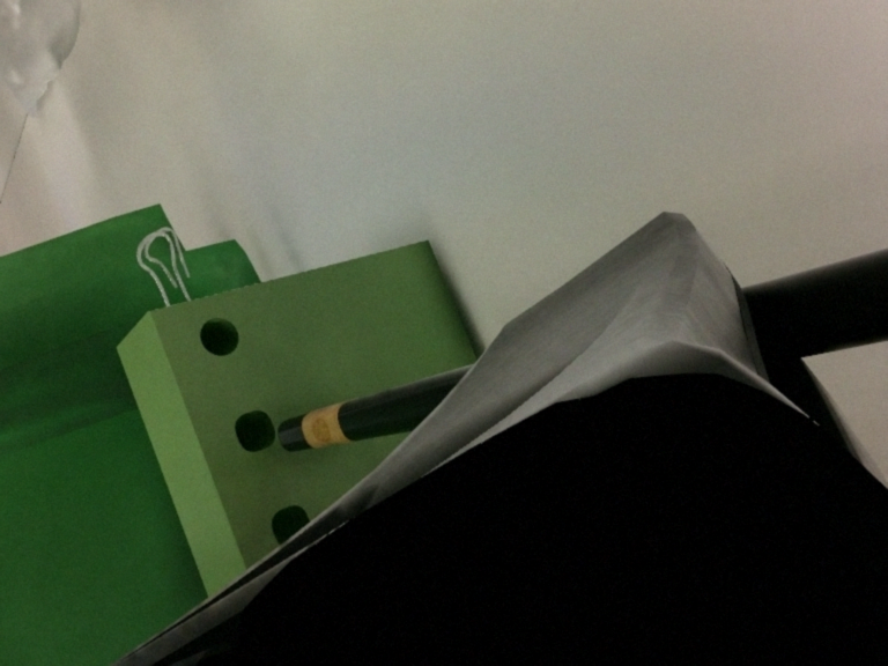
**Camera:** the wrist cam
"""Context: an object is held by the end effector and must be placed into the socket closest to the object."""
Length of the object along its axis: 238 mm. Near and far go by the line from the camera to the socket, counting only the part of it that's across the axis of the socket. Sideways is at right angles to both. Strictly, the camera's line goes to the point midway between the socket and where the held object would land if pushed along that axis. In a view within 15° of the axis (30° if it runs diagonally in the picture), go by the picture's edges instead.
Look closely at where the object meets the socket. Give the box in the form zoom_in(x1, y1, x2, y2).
zoom_in(210, 340, 390, 520)
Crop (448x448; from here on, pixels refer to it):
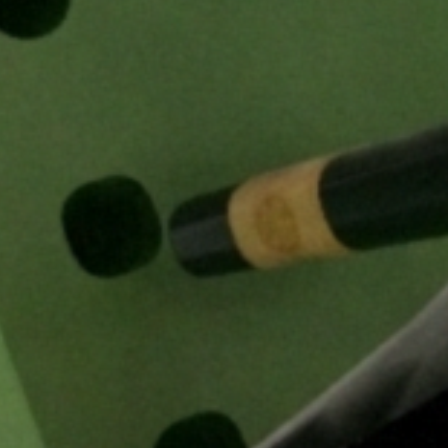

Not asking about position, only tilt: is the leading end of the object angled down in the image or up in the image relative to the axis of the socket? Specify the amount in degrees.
Up, 3°

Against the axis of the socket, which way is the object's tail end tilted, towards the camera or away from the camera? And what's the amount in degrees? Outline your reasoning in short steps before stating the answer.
If it were straight, the object would be seen about 25° from end-on
It's seen about 17° from end-on
Its tail end leans 25 - 17 = 8° towards the camera, so its leading end points away from the camera
Final answer: Towards, 8°

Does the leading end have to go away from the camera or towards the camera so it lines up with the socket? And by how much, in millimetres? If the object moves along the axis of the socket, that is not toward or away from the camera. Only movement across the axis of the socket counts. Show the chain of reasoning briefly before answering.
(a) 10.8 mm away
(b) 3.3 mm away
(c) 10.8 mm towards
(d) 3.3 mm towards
Leading end at x=207, y=235, socket at x=112, y=226
Gap along the axis ≈ 8.7 mm
Pushed straight in, it lands at x=167, y=254
Its miss has a component of 36.9 px away from the camera
Scale that way ≈ 11.07 px/mm
Offset = 36.9 / 11.07 = 3.3 mm
Final answer: d
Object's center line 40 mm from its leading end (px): x=383, y=193
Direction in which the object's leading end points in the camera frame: [-0.44, 0.17, 0.88]
